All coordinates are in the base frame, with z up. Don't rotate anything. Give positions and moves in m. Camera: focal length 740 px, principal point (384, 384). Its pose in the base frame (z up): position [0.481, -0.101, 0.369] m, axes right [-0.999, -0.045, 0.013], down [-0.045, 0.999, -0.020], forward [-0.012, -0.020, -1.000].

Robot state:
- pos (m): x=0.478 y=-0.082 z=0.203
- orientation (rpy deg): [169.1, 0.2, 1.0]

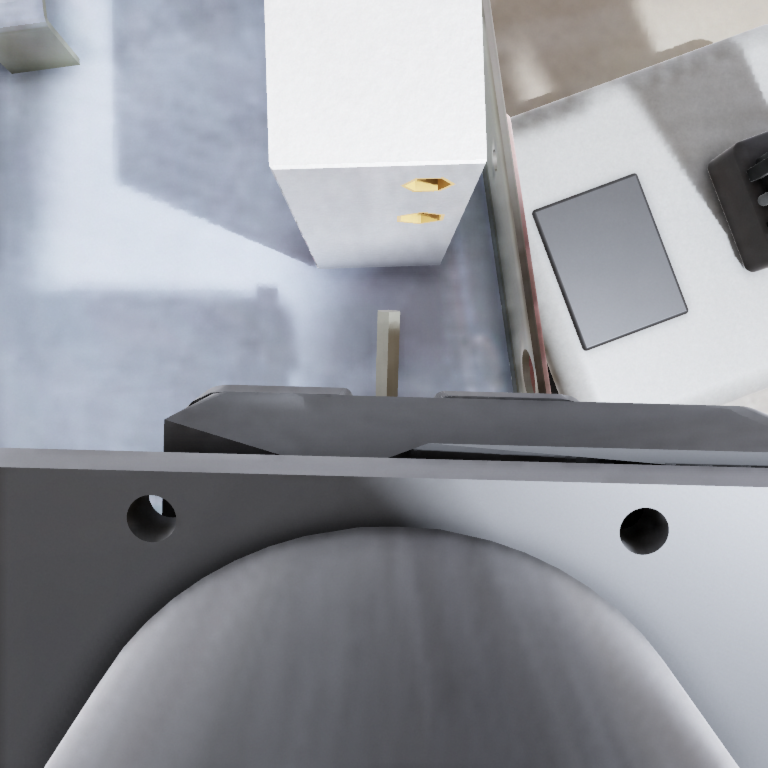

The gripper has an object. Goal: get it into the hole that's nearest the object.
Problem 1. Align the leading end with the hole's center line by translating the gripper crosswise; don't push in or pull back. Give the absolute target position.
x=0.471 y=-0.083 z=0.201

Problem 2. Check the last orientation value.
[169.1, 0.2, 1.0]
